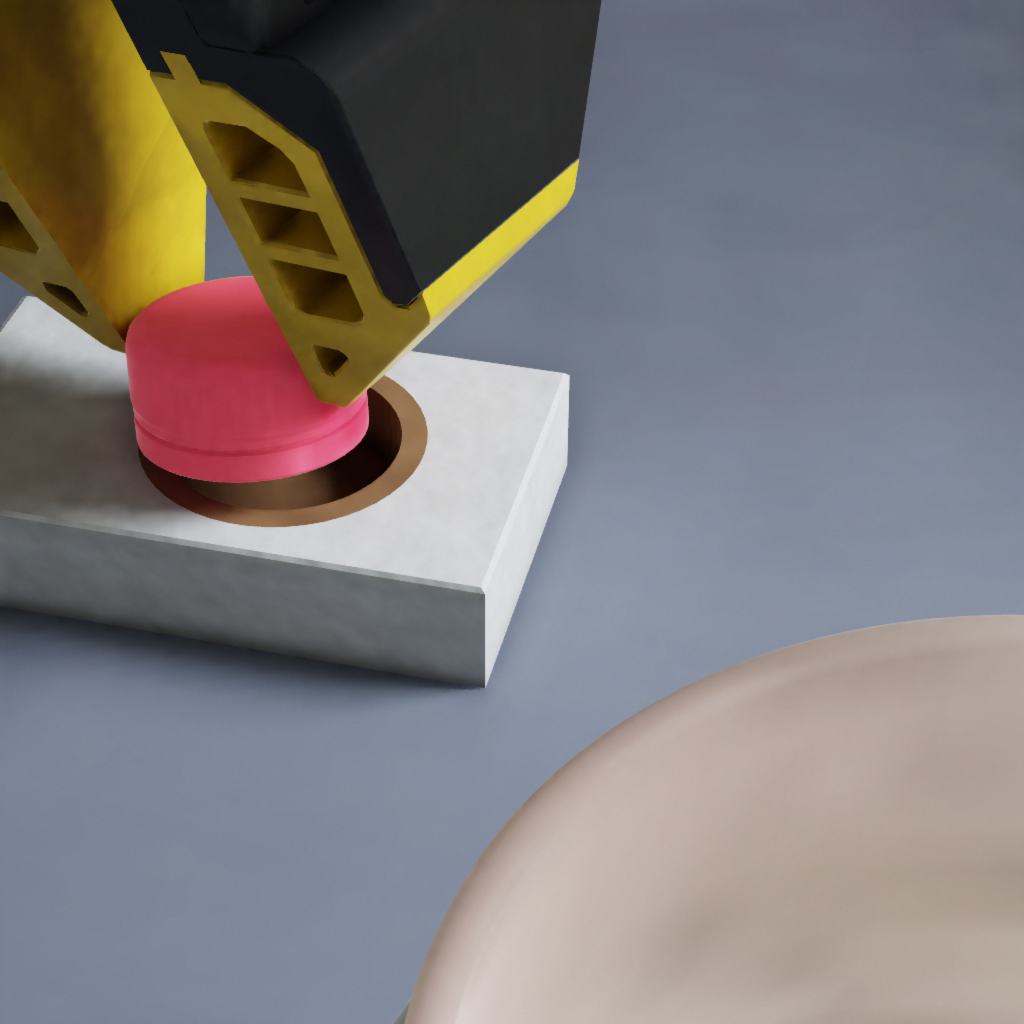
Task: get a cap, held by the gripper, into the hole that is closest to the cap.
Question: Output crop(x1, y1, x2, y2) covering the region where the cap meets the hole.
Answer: crop(0, 90, 590, 680)
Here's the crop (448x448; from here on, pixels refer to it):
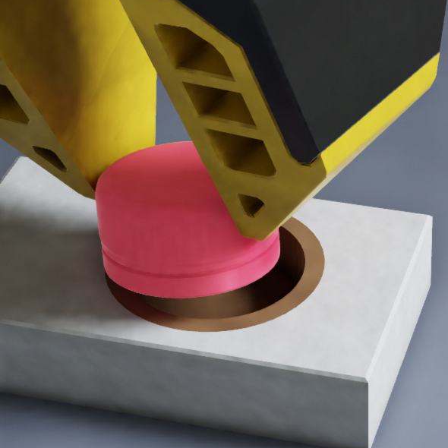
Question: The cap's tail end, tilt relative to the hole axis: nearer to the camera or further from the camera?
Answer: further
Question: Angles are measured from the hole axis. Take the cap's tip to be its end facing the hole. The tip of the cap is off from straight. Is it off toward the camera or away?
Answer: toward
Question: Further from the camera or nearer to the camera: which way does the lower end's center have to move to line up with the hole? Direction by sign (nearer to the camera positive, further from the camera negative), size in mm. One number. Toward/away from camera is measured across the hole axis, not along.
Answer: -1.8
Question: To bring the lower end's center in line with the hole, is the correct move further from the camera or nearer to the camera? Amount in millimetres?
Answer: further, 1.8 mm
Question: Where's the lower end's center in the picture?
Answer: (192, 258)
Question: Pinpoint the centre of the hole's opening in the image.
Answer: (215, 263)
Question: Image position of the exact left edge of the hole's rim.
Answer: (124, 269)
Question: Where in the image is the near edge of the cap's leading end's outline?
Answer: (194, 298)
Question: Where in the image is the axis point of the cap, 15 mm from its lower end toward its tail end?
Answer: (185, 180)
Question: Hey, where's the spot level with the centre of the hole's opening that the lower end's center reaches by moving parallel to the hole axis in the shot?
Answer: (193, 270)
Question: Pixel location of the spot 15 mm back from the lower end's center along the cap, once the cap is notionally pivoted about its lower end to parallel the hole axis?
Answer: (186, 188)
